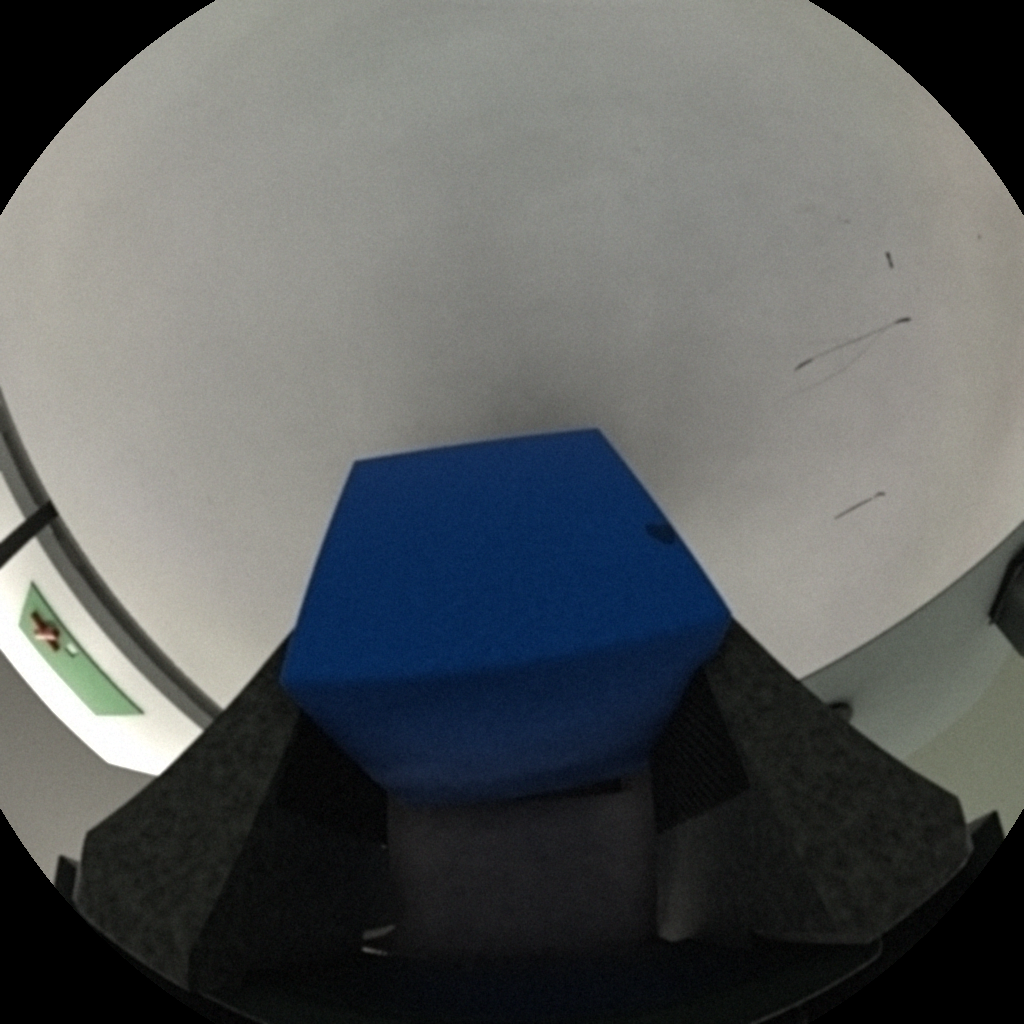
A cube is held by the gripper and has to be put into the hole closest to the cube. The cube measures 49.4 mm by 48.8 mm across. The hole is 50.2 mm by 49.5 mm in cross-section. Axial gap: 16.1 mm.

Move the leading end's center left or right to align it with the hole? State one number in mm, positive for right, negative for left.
2.3
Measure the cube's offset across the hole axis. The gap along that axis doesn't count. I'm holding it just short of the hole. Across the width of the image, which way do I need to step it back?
To the right.
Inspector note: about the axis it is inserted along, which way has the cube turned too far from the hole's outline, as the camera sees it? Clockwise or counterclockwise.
counterclockwise
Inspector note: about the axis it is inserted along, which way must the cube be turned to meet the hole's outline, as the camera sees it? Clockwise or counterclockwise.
clockwise
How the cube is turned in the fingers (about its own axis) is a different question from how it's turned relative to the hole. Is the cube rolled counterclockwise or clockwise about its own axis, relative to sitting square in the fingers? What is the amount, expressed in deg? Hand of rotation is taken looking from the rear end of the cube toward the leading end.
6° counterclockwise
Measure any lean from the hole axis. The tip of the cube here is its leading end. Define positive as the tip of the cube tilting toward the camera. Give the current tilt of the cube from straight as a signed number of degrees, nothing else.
-6
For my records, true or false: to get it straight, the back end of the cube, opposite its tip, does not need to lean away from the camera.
False
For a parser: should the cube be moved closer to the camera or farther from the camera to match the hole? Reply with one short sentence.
It should be moved farther from the camera.
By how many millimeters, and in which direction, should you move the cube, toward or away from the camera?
5.1 mm away from the camera
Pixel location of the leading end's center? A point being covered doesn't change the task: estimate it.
[512, 693]
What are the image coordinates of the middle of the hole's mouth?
[524, 711]
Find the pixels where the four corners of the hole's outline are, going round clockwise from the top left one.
[444, 645], [605, 638], [633, 790], [416, 795]
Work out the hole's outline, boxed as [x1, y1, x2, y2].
[416, 638, 633, 795]
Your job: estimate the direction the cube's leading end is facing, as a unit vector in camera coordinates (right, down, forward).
[0.07, 0.81, 0.58]
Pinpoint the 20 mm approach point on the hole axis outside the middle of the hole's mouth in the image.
[519, 664]
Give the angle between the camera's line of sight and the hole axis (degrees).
33
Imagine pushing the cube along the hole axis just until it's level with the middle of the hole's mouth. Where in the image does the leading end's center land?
[517, 729]
